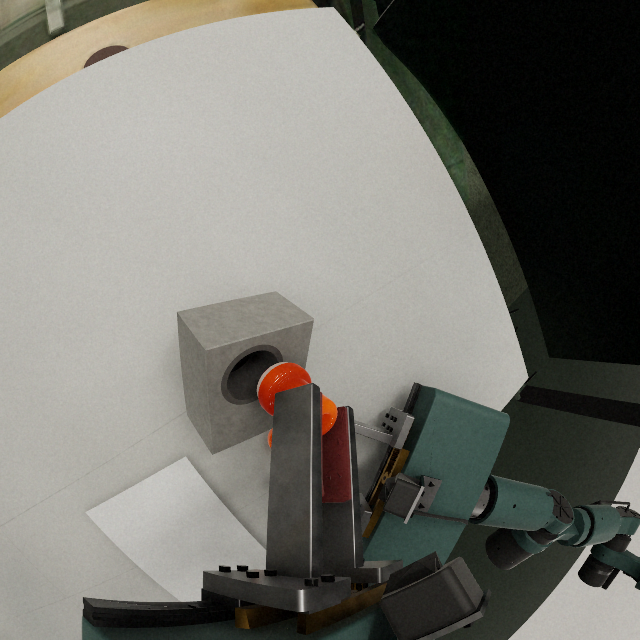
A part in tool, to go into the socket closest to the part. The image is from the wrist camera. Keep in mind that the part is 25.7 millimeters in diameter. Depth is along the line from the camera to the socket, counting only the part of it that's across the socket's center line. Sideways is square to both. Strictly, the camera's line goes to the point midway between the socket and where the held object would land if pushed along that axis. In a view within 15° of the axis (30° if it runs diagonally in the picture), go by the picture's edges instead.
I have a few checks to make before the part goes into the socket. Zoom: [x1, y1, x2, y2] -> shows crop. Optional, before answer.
[170, 310, 350, 490]
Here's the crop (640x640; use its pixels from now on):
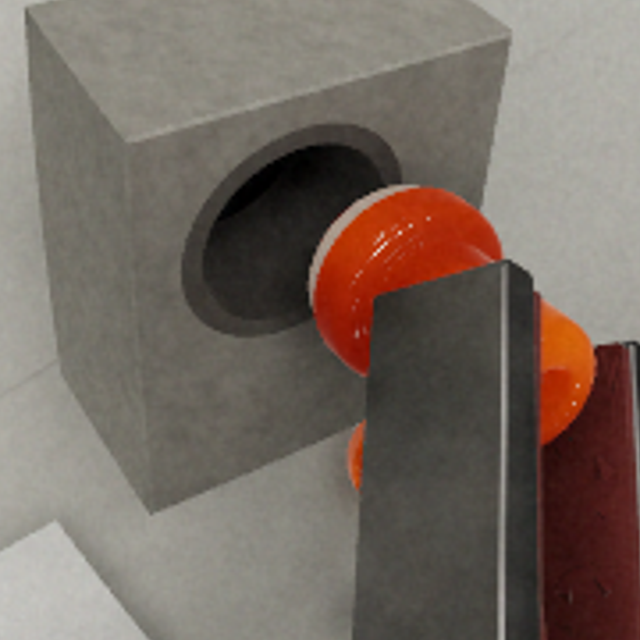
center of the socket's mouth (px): [296, 235]
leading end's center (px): [378, 258]
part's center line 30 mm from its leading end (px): [517, 375]
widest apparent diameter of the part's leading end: 165 px
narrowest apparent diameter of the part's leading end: 121 px
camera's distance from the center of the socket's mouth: 14.7 cm
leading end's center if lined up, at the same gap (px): [311, 251]
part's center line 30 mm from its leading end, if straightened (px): [526, 402]
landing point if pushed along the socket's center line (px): [363, 242]
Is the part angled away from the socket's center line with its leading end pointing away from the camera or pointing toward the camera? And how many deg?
away, 10.6°
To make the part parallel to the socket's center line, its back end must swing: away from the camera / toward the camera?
away
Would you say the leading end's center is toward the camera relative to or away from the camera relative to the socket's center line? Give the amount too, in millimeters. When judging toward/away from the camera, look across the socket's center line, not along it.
away, 11 mm
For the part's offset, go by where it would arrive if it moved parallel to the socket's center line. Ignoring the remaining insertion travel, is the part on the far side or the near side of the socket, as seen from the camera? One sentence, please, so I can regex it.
It is on the far side.
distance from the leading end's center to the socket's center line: 12 mm
